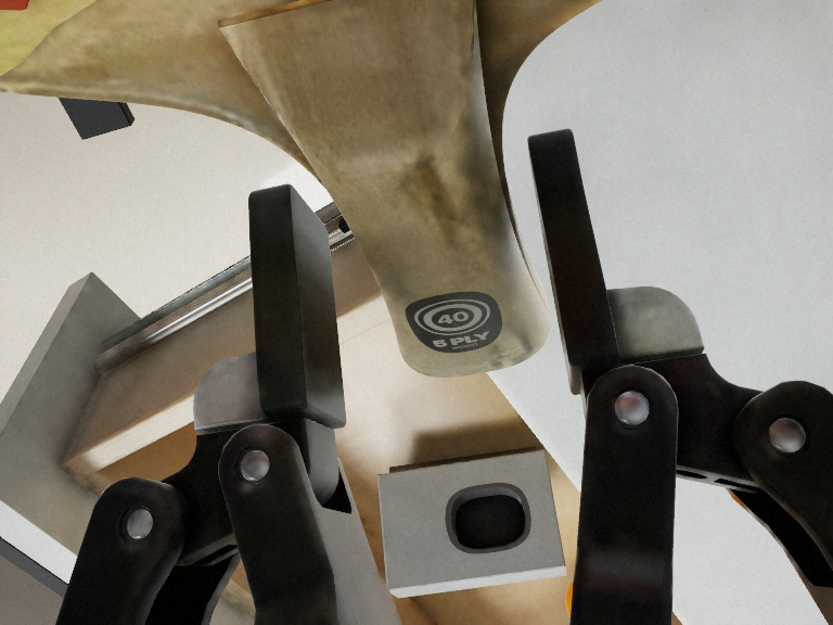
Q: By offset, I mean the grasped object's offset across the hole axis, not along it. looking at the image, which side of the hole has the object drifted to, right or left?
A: right

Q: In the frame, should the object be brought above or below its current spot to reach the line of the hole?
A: Above

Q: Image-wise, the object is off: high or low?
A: Low

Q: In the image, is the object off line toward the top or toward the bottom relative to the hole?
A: Toward the bottom
